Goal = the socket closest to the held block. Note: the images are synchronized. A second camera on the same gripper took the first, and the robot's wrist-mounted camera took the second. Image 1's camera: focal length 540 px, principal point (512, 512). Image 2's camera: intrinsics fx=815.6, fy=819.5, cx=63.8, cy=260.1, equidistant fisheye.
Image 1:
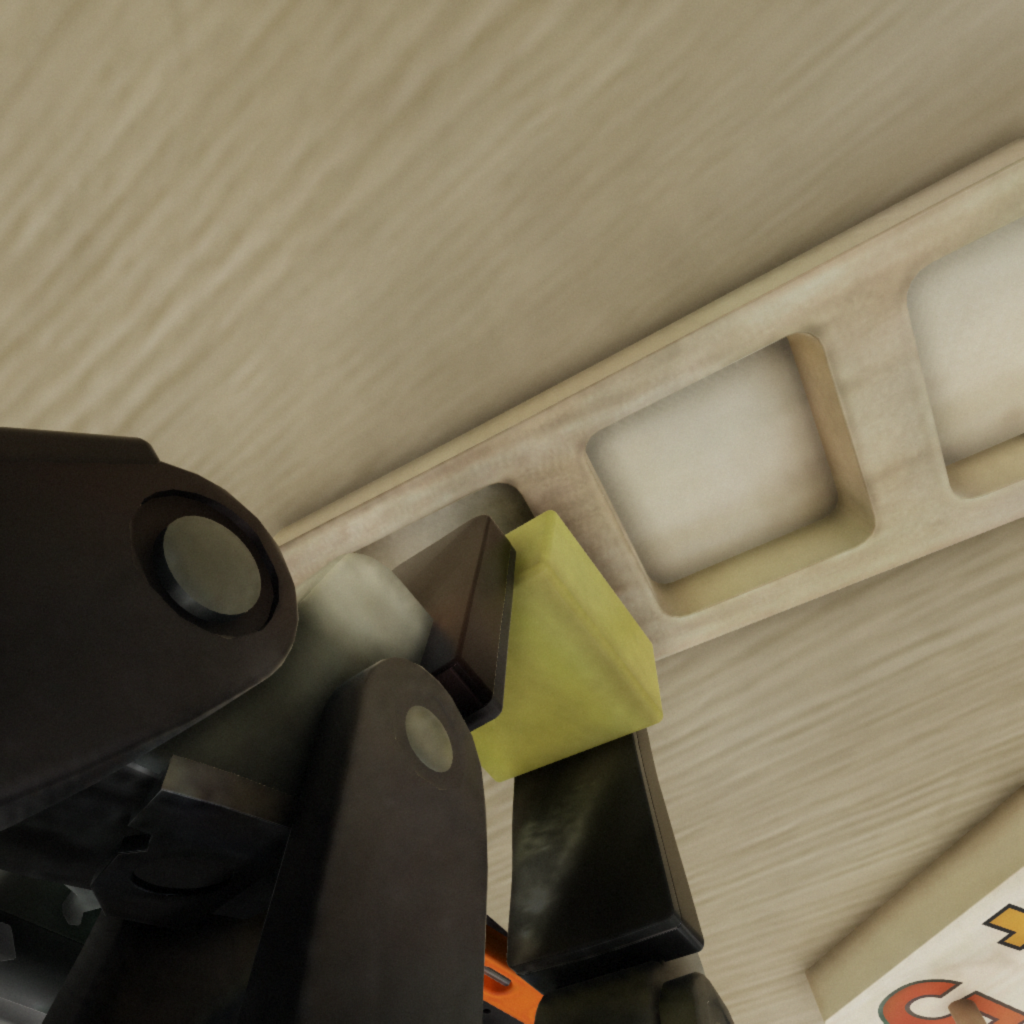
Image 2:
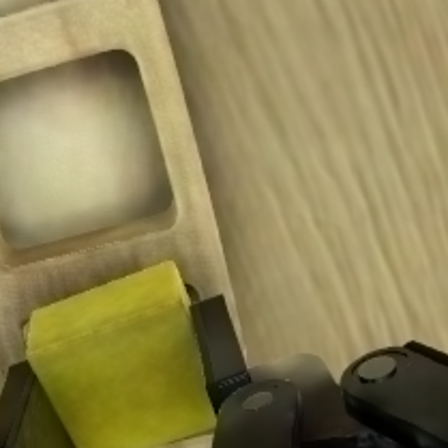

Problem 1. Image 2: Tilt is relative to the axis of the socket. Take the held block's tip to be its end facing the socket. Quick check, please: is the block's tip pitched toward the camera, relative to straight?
Yes
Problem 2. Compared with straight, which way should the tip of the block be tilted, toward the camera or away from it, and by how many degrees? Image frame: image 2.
Away from the camera, 6°
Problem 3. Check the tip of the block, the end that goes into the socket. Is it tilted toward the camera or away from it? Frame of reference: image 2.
Toward the camera
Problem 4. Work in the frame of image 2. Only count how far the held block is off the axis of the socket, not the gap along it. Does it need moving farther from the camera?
Yes.
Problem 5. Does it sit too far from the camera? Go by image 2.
No.
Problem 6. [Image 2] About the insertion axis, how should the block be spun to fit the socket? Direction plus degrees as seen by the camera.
CW 8°
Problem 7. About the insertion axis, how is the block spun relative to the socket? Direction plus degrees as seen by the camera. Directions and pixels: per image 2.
CCW 8°
